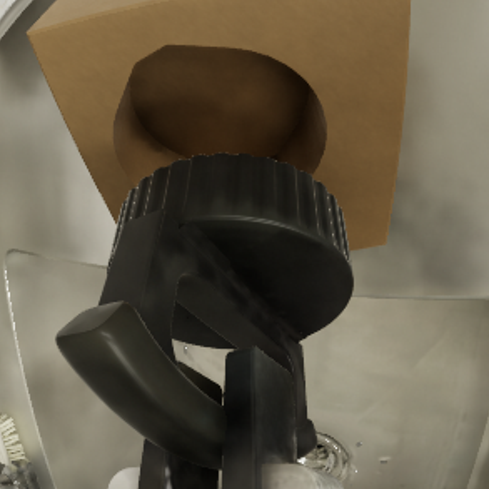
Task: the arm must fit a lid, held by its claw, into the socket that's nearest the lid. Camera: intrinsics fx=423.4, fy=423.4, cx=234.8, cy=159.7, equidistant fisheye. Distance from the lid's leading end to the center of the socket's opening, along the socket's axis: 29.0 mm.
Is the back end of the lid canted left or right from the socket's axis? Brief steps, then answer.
Leading end at [231, 239]
50 mm back along its center line: [223, 398]
If it were straight, that would be at [238, 399]
The difference has a component of 14.9 px left
At about 4.23 px/mm, that's 14.9 / 4.23 = 3.5 mm
Its back end leans asin(3.5 / 50) = 4° that way, so its leading end points right
=> Left

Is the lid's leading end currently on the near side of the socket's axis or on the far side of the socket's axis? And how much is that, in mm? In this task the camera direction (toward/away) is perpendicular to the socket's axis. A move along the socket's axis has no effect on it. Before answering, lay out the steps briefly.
Leading end at [231, 239], socket at [220, 145]
Gap along the axis ≈ 29.0 mm
Pushed straight in, it lands at [229, 175]
Its miss has a component of 29.9 px to the far side
Scale that way ≈ 2.22 px/mm
Offset = 29.9 / 2.22 = 13.5 mm
=> Far side, 13.5 mm

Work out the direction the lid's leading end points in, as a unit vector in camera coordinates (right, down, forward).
[0.04, -0.64, 0.77]

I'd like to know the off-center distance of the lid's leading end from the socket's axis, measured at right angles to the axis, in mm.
13.7 mm
